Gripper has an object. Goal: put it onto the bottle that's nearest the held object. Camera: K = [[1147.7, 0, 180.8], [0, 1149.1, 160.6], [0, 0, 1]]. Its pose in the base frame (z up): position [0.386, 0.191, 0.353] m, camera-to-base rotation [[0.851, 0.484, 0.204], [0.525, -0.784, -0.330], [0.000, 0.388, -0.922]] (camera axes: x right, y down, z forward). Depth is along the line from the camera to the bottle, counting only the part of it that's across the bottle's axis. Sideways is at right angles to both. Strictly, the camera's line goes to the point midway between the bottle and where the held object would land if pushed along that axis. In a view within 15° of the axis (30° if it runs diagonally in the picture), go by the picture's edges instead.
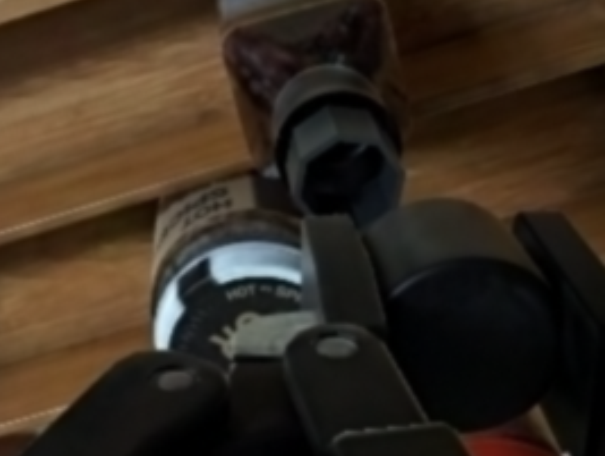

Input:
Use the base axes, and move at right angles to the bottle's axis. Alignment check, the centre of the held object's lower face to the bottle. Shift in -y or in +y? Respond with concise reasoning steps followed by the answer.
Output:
Move right ≈ -7.8 mm, along [0.59, 0.81, 0.00]
Move away from the camera ≈ 4.3 mm, along [0.81, -0.59, 0.00]
y: -7.8 × 0.81 + 4.3 × -0.59 = -8.9 mm
So: -y
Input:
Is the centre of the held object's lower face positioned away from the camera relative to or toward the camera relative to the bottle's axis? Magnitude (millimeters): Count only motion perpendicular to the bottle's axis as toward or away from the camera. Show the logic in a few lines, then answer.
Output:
Leading end at [434, 277], bottle at [349, 186]
Gap along the axis ≈ 48.6 mm
Pushed straight on, it lands at [381, 152]
Its miss has a component of 20.9 px toward the camera
Scale that way ≈ 4.84 px/mm
Offset = 20.9 / 4.84 = 4.3 mm
So: Toward, 4.3 mm
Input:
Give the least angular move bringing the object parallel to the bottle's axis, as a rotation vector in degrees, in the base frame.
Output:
[1, 0, 0]
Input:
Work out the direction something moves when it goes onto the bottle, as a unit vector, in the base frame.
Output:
[0.00, 0.00, -1.00]
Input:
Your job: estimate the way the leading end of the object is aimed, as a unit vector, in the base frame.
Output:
[0.00, -0.01, -1.00]
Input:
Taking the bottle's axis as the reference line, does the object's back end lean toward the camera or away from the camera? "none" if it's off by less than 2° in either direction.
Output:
none
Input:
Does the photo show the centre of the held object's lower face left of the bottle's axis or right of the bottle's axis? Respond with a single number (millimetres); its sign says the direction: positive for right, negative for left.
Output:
7.8
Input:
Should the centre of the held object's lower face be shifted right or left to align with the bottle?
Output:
Left
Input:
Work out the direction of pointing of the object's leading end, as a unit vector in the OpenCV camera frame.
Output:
[-0.01, -0.38, 0.93]
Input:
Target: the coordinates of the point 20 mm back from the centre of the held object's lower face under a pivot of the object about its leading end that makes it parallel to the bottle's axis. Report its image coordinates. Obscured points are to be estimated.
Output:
[465, 350]
